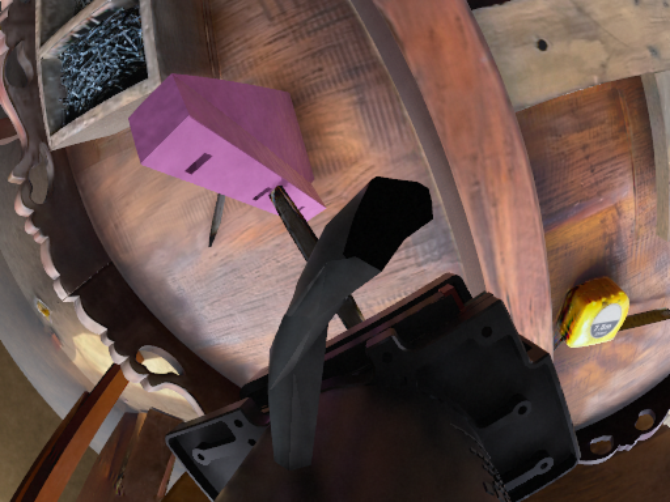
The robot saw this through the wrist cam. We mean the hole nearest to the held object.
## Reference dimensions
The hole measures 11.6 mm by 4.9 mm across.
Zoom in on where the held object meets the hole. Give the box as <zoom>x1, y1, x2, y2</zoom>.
<zoom>200, 120, 340, 260</zoom>
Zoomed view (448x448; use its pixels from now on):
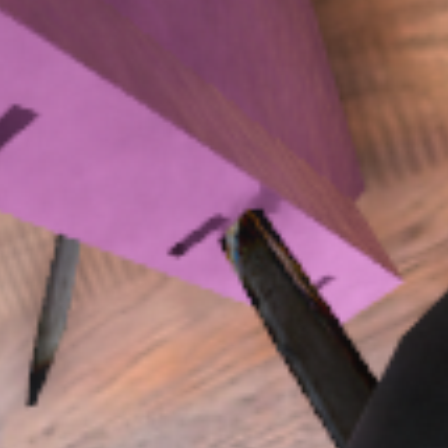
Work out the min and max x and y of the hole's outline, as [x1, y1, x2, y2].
[164, 212, 230, 258]
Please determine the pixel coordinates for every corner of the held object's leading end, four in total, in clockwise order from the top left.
(246, 208), (261, 207), (232, 240), (217, 241)
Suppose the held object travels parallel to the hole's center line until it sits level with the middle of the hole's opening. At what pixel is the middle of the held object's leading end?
(236, 218)
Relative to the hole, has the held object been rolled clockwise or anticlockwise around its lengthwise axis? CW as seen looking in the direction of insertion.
anticlockwise
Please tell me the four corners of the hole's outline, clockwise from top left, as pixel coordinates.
(164, 252), (218, 212), (230, 219), (178, 258)
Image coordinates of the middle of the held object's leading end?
(239, 224)
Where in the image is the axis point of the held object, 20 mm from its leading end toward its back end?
(295, 320)
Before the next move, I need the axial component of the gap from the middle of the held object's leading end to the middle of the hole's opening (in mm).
1.3 mm
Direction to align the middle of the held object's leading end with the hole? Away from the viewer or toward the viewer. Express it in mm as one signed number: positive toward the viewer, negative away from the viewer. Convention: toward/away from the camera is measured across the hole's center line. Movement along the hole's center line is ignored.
1.9
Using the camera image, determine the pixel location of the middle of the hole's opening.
(197, 235)
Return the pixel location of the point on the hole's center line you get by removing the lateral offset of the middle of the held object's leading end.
(201, 241)
